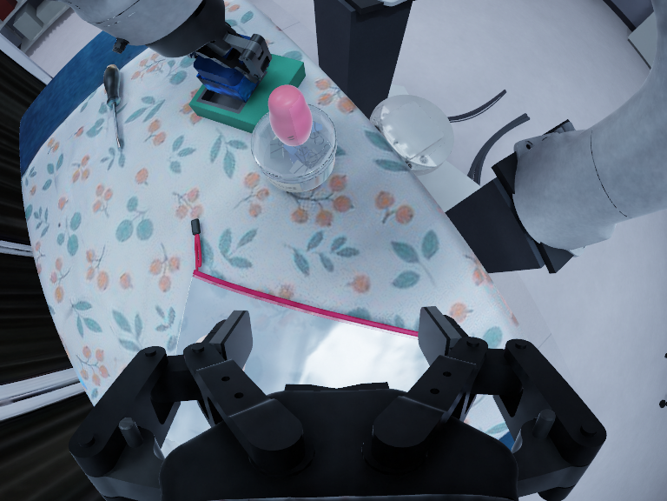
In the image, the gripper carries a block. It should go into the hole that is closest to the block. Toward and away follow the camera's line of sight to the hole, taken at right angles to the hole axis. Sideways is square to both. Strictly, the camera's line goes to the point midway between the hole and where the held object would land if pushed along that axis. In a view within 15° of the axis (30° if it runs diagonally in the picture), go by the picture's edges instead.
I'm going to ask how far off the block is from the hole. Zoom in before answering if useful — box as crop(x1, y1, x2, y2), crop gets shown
crop(180, 0, 330, 150)
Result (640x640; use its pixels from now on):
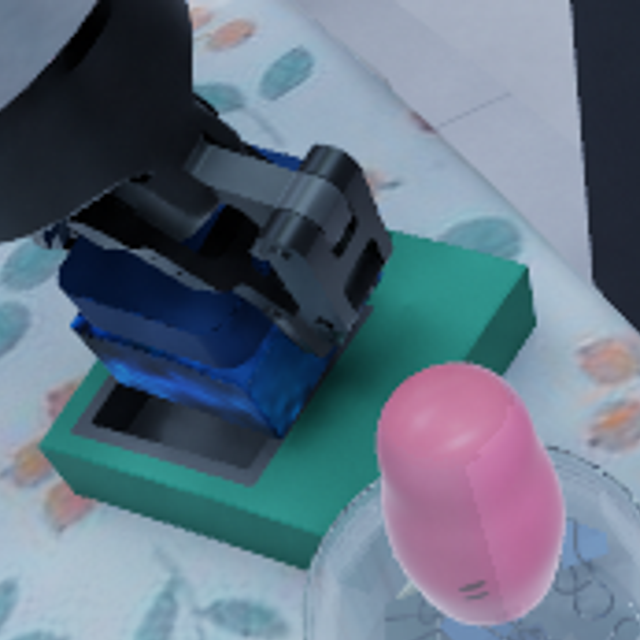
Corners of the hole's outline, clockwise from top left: (194, 276), (353, 314), (248, 470), (89, 423)
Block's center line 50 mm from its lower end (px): (197, 243)
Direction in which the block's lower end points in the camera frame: [-0.01, -0.08, 1.00]
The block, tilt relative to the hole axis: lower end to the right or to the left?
Right
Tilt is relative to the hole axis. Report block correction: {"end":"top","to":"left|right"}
{"end":"top","to":"right"}
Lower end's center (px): (248, 325)
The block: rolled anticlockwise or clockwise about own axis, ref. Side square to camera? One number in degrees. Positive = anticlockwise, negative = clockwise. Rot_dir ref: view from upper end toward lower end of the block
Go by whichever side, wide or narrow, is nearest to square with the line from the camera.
33
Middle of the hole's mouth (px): (219, 366)
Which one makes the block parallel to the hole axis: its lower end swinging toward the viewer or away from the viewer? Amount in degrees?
Toward, 10°
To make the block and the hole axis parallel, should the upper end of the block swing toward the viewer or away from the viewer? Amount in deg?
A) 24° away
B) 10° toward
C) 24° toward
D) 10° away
D
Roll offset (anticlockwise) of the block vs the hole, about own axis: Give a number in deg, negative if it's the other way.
-2
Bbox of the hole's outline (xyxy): [89, 276, 353, 470]
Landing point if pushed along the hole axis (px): (260, 351)
